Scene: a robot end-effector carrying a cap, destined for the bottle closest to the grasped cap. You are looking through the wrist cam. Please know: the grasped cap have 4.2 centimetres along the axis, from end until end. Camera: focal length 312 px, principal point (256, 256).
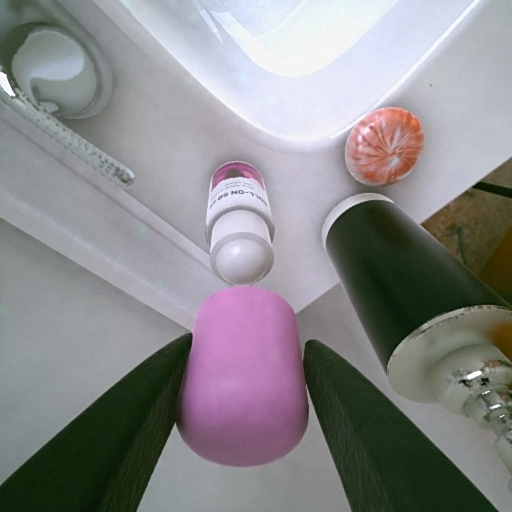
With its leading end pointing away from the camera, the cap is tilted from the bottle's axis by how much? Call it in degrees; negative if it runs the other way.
1
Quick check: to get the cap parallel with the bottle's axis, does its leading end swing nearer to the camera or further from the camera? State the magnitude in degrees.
1° nearer
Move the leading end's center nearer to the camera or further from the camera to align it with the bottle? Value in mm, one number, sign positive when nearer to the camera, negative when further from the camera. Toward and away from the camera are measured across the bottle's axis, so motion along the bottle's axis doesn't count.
0.4
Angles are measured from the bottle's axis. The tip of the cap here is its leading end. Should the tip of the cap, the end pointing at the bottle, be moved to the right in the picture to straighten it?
No
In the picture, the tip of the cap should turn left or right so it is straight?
left
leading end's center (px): (245, 326)
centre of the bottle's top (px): (243, 274)
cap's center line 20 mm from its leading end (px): (243, 373)
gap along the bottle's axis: 30.9 mm
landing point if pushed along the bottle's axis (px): (242, 275)
